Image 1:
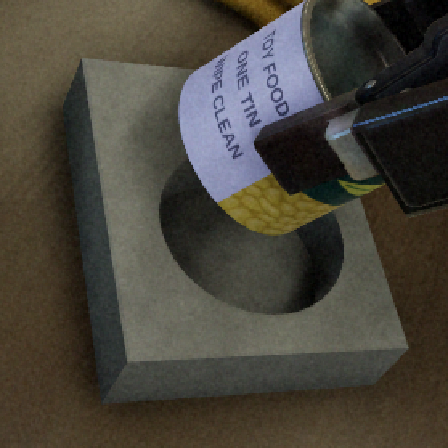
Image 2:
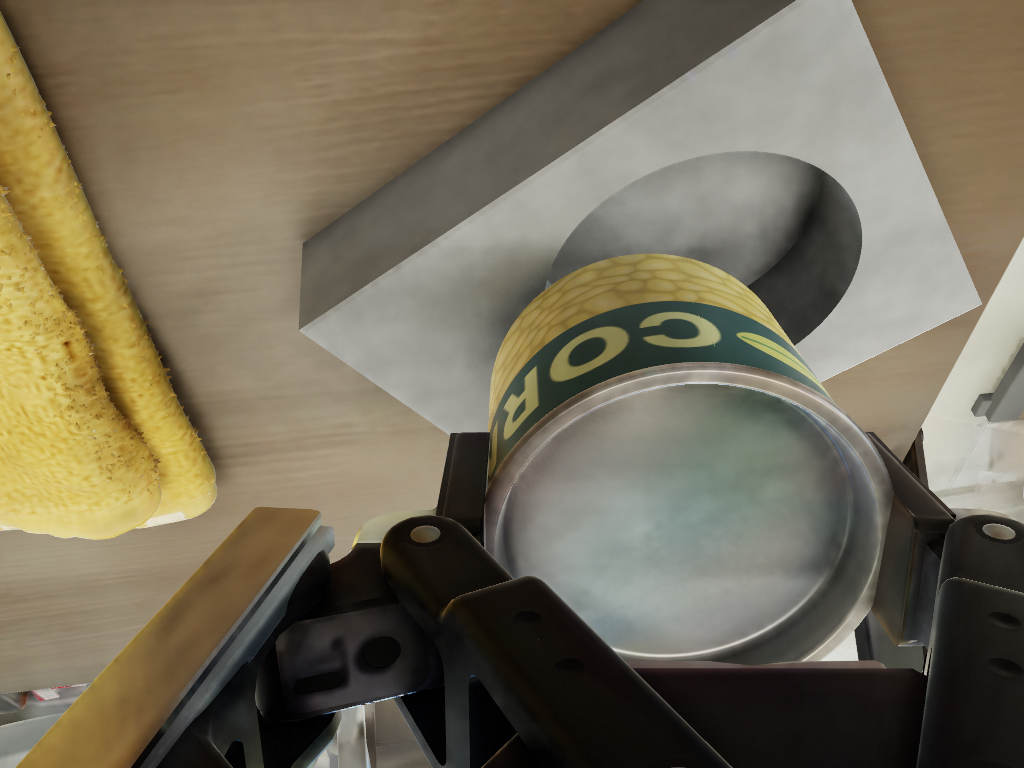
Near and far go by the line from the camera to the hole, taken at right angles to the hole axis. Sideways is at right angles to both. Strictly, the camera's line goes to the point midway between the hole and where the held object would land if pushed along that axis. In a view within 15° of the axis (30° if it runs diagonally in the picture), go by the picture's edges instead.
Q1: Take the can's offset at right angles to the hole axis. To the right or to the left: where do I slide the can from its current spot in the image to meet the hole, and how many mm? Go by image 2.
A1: To the right, 19 mm
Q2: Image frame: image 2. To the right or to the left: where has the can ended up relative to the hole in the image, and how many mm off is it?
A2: To the left, 19 mm
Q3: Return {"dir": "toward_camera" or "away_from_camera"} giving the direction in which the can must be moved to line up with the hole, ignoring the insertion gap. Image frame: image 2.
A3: {"dir": "toward_camera"}
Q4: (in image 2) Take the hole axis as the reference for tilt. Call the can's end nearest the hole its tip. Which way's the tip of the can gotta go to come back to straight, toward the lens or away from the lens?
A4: Toward
